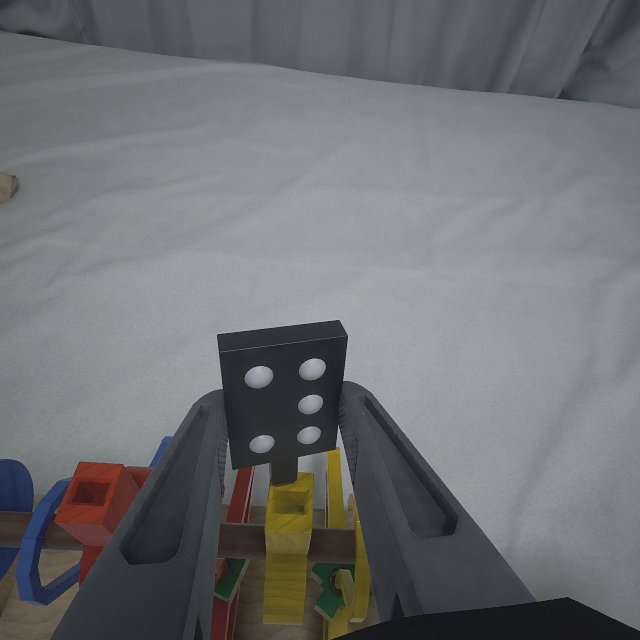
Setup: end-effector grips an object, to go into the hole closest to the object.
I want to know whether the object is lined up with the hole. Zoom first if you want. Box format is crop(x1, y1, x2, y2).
crop(210, 400, 350, 540)
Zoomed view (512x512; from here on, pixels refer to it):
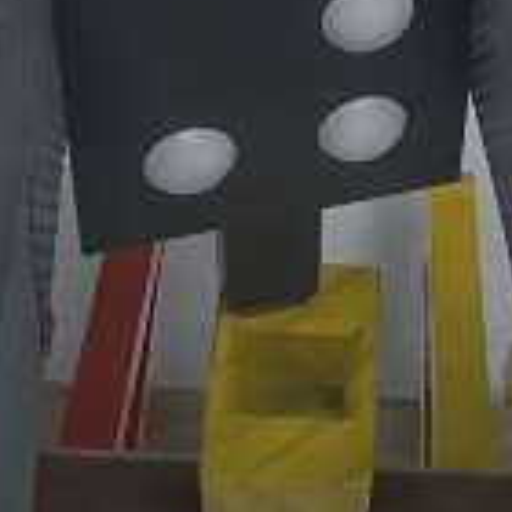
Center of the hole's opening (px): (294, 366)
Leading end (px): (268, 298)
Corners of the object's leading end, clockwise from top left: (223, 286), (303, 270), (313, 310), (231, 327)
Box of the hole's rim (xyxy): [229, 320, 355, 413]
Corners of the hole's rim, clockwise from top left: (238, 320), (355, 327), (351, 413), (229, 407)
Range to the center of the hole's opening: 14.1 cm
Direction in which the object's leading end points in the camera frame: [-0.05, 0.82, 0.57]
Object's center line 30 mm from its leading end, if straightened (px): (270, 137)
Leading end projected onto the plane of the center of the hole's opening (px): (267, 309)
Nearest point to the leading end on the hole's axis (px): (294, 356)
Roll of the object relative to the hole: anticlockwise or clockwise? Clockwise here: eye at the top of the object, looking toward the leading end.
Anticlockwise
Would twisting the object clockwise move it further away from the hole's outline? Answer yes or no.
No
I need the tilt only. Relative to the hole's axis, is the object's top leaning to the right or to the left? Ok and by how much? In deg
Left, 1°
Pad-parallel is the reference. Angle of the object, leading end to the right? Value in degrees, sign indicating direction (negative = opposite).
0
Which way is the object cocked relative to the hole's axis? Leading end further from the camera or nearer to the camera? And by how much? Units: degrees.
Nearer, 14°
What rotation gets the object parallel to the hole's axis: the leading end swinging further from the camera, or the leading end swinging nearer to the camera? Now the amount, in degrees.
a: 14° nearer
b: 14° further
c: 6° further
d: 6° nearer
b
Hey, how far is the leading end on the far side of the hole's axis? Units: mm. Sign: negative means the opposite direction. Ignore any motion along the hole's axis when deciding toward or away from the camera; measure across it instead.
4.8
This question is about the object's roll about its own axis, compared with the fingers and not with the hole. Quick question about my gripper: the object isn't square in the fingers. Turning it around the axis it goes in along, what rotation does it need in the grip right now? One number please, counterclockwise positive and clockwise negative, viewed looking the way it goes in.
-9°
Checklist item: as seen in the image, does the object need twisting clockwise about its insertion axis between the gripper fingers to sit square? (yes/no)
Yes
